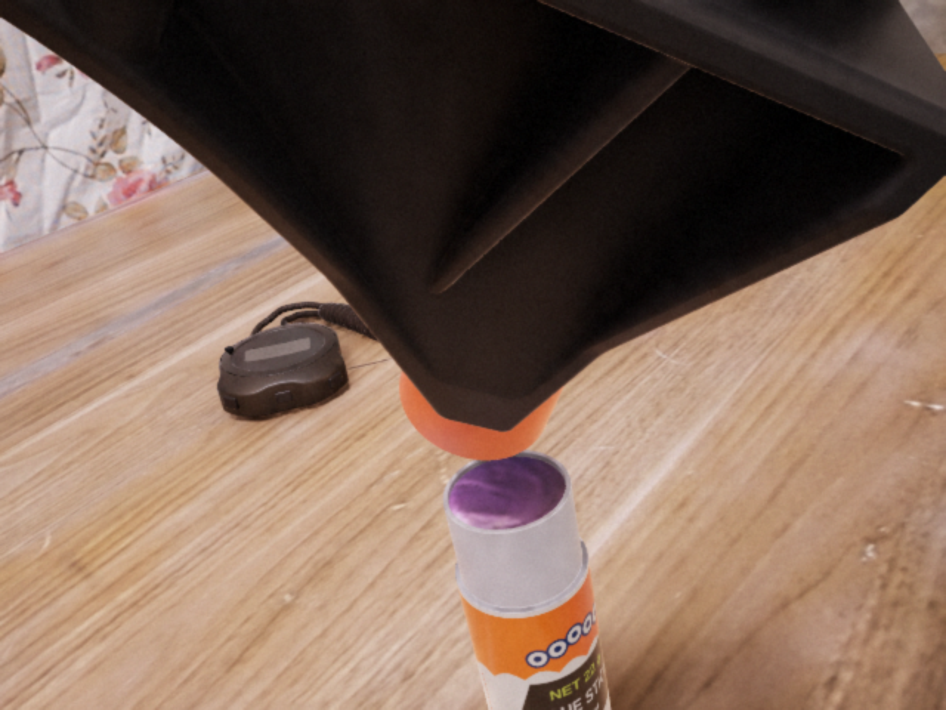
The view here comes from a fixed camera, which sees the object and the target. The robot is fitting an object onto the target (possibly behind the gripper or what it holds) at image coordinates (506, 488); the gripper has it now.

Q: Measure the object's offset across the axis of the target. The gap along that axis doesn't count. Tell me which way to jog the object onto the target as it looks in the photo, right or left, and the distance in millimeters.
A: Right, 2.2 millimeters

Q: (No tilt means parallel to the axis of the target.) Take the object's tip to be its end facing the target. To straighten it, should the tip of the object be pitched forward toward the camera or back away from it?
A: The tip should be pitched forward toward the camera.

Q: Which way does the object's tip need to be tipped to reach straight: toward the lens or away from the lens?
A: Toward the lens, by 25°.

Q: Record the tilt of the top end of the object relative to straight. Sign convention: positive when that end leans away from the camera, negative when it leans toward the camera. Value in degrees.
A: -25°

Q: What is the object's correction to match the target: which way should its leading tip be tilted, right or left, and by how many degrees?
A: Right, 19 degrees

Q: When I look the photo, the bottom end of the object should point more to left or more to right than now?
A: right
